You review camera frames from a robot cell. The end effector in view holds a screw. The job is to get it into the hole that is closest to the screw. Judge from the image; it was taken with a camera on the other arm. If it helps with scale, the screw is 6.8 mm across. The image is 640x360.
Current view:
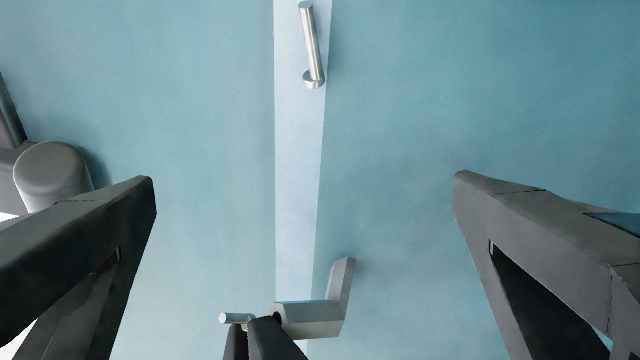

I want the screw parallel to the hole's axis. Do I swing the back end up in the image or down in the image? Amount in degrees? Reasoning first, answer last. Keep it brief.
Leading end at (251, 322)
10 mm back along its center line: (231, 321)
If it were straight, that would be at (227, 323)
The difference has a component of 1.9 px up in the image
At about 2.76 px/mm, that's 1.9 / 2.76 = 0.7 mm
Its back end leans asin(0.7 / 10) = 4° that way, so its leading end points down in the image
Final answer: 4 deg down

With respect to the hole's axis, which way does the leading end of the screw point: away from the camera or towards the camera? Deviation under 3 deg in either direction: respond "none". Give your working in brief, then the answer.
Leading end at (251, 322)
10 mm back along its center line: (231, 321)
If it were straight, that would be at (227, 323)
The difference has a component of 3.0 px towards the camera
At about 1.27 px/mm, that's 3.0 / 1.27 = 2.4 mm
Its back end leans asin(2.4 / 10) = 14° that way, so its leading end points away from the camera
Final answer: Away
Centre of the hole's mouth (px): (276, 321)
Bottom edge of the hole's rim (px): (277, 331)
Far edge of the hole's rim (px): (271, 321)
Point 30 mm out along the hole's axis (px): (205, 325)
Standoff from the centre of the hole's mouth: 10.9 mm
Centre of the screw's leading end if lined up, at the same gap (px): (251, 322)
